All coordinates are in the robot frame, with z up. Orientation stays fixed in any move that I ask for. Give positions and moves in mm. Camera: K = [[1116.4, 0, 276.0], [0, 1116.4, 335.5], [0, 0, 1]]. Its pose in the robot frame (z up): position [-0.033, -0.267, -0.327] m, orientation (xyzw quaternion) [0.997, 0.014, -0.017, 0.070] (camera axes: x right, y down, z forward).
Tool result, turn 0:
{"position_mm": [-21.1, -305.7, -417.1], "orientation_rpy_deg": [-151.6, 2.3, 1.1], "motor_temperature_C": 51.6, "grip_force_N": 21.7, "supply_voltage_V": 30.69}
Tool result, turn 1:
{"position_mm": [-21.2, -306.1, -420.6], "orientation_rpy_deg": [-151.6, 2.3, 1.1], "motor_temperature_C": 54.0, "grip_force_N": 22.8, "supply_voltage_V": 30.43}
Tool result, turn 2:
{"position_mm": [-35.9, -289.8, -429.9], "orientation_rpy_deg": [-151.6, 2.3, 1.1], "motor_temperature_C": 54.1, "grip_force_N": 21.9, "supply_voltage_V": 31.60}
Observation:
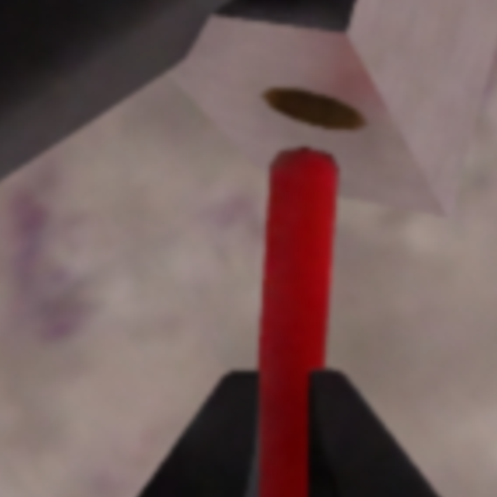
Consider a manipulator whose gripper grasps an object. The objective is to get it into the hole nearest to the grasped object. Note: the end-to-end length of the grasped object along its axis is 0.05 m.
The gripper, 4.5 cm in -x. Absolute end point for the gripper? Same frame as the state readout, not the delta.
[-80.9, -289.8, -429.9]

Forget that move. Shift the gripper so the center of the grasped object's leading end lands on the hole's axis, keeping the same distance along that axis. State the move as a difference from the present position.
[0.0, 0.7, 2.8]
